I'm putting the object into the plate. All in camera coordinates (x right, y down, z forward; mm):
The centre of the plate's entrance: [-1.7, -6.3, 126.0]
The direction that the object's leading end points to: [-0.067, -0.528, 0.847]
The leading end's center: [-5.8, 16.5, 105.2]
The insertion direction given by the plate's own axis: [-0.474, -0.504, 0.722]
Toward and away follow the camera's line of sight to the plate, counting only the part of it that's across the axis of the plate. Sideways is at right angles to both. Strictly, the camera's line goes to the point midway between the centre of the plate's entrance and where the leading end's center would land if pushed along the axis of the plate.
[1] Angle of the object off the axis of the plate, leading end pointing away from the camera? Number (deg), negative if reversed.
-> 15.4

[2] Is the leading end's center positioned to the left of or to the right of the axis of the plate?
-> Left

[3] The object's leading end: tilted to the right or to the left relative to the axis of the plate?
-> Right
